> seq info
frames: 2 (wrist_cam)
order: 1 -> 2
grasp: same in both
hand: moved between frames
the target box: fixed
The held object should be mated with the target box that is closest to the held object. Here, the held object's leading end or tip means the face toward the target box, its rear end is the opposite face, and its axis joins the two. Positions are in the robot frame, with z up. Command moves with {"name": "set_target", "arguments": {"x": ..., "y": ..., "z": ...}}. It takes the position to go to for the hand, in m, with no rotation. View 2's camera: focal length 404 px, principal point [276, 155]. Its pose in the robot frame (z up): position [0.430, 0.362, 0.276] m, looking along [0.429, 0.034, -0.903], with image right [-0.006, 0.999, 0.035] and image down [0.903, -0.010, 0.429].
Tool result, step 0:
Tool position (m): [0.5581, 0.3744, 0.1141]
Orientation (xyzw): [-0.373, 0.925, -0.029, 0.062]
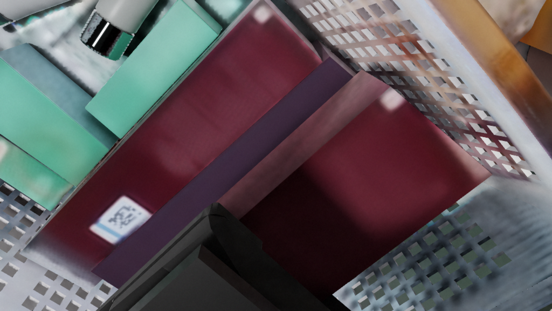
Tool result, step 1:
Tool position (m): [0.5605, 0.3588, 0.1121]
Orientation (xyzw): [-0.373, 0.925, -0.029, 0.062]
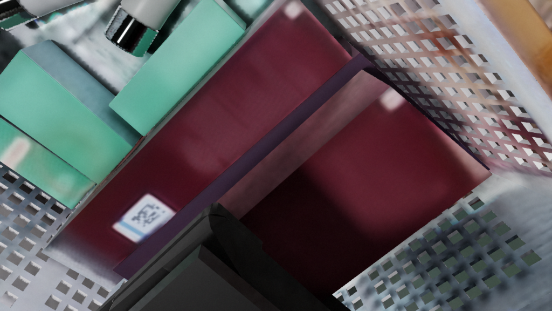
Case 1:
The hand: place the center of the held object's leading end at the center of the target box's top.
{"name": "set_target", "arguments": {"x": 0.5551, "y": 0.3596, "z": 0.0886}}
